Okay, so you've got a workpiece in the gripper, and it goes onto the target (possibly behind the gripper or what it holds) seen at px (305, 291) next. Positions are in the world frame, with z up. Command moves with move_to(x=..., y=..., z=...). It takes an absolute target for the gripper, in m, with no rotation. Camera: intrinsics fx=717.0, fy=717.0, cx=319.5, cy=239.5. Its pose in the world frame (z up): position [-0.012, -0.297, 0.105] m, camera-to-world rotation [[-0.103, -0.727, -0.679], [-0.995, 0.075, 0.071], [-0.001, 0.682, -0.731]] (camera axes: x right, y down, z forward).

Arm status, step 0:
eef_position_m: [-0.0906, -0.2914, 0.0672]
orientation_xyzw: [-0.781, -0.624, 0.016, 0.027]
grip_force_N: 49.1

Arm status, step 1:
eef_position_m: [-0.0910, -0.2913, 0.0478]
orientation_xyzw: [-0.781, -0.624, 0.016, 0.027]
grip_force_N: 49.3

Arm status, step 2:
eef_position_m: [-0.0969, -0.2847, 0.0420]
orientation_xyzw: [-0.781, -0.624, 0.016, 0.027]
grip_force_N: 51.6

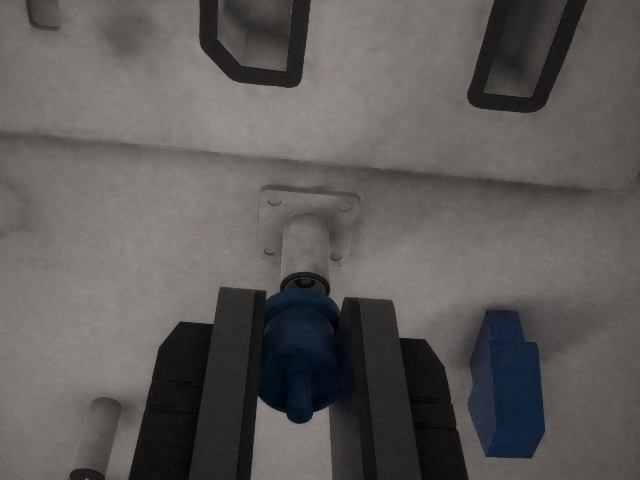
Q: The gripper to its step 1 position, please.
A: move_to(x=-0.0910, y=-0.2913, z=0.0478)
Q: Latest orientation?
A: [-0.781, -0.624, 0.016, 0.027]
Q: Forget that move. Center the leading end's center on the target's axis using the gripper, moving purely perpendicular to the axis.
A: move_to(x=-0.0942, y=-0.2861, z=0.0420)
